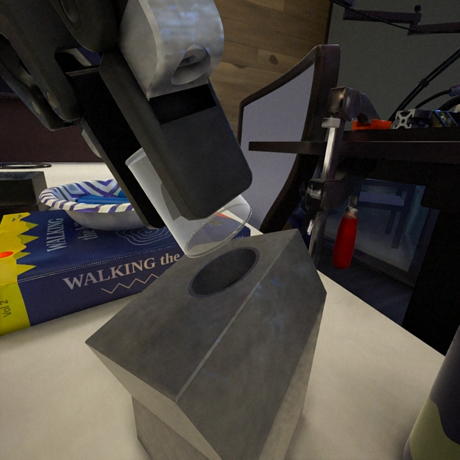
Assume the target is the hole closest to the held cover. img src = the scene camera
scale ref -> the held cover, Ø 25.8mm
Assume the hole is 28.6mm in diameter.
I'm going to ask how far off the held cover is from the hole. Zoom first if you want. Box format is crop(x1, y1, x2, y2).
crop(160, 140, 420, 400)
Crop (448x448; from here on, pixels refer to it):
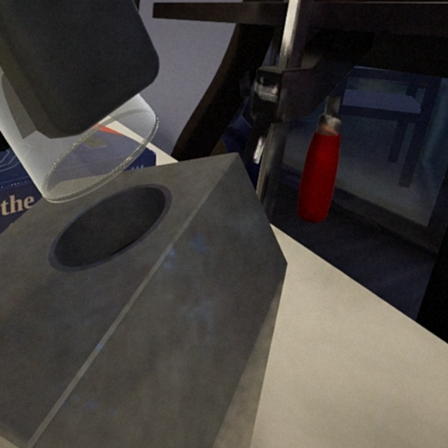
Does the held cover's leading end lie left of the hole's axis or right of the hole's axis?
Right
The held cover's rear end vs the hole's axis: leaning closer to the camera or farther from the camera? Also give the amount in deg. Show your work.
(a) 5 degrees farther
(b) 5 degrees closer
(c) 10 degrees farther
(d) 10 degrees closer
Leading end at [99, 154]
10 mm back along its center line: [67, 111]
If it were straight, that would be at [73, 107]
The difference has a component of 0.7 px closer to the camera
At about 0.76 px/mm, that's 0.7 / 0.76 = 0.9 mm
Its rear end leans asin(0.9 / 10) = 5° that way, so its leading end points farther from the camera
Answer: b
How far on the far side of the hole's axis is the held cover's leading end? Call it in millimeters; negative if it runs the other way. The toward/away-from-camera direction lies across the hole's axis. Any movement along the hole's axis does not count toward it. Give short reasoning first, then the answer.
Leading end at [99, 154], hole at [108, 223]
Gap along the axis ≈ 18.6 mm
Pushed straight in, it lands at [143, 232]
Its miss has a component of 25.2 px closer to the camera
Scale that way ≈ 2.02 px/mm
Offset = 25.2 / 2.02 = 12.5 mm
Answer: -12.5
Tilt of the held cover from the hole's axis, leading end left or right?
Right
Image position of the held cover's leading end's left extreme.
[43, 195]
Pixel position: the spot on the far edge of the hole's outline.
[99, 203]
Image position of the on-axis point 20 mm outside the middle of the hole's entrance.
[65, 149]
